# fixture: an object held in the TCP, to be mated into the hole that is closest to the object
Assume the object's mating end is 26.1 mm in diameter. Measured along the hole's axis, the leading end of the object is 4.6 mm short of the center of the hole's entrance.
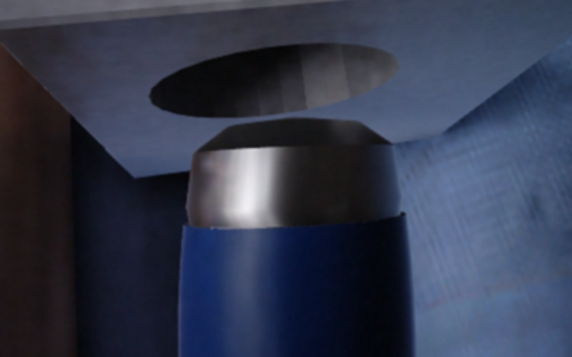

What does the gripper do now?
Tilt the object's back end 6 degrees right and 8 degrees toward the camera, pivoting on its leading end. Then guide it straight in.

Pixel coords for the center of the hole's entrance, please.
(278, 86)

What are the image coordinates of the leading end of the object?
(294, 116)

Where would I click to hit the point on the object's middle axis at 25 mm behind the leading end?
(299, 334)

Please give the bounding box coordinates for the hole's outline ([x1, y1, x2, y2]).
[148, 43, 398, 117]

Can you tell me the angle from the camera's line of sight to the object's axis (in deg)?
86 degrees

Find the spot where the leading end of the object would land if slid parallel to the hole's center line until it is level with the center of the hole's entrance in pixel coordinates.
(289, 81)
